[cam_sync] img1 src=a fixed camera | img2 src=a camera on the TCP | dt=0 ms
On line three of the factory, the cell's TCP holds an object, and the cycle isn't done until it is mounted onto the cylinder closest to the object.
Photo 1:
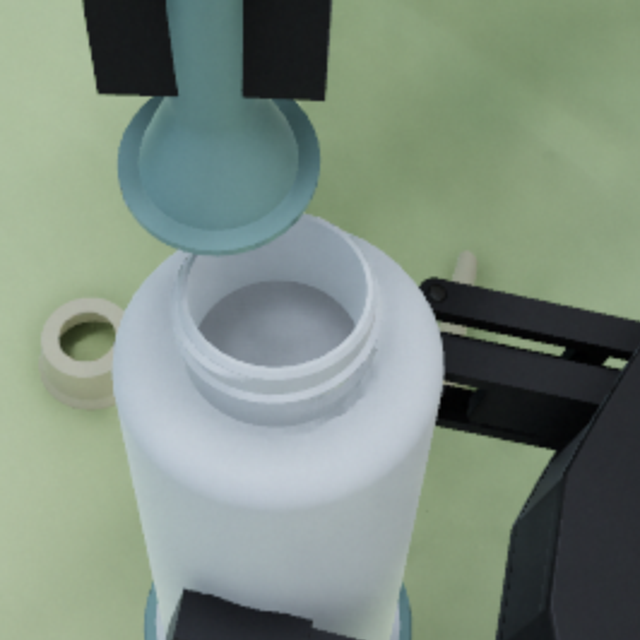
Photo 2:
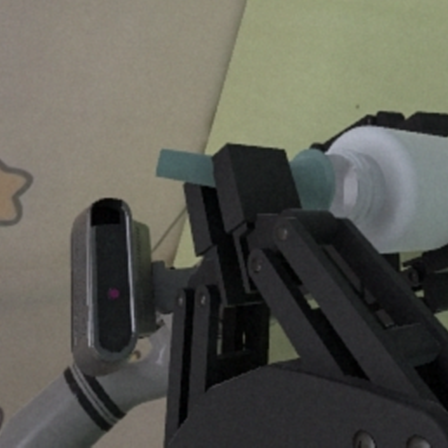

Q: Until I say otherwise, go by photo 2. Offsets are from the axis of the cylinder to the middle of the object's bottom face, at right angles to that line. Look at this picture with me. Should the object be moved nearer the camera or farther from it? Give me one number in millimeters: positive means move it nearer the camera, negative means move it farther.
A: -7 mm
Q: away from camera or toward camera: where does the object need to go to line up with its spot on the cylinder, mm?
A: away from camera, 7 mm
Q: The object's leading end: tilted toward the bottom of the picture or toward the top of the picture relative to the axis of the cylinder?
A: Down
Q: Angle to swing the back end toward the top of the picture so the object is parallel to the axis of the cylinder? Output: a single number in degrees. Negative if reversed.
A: -4
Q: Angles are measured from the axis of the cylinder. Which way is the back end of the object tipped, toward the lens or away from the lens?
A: Away from the lens
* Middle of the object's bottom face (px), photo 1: (218, 166)
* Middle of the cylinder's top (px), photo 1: (276, 288)
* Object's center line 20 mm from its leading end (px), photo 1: (209, 43)
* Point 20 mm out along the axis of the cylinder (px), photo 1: (274, 179)
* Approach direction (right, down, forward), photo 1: [0.07, 0.37, 0.93]
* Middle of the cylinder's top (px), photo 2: (331, 187)
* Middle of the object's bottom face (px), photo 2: (309, 186)
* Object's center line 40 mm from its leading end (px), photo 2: (183, 166)
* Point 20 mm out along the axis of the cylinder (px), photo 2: (284, 183)
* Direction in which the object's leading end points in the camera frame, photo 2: [0.79, 0.22, 0.58]
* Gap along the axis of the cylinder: 17 mm
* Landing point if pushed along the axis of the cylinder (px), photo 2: (349, 189)
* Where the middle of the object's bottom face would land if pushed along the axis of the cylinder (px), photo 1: (225, 259)
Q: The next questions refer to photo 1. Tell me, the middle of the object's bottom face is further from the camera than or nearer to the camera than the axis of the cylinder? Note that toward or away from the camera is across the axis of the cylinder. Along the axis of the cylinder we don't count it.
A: Further
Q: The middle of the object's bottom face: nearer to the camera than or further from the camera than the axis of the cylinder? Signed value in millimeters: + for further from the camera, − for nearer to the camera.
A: 4
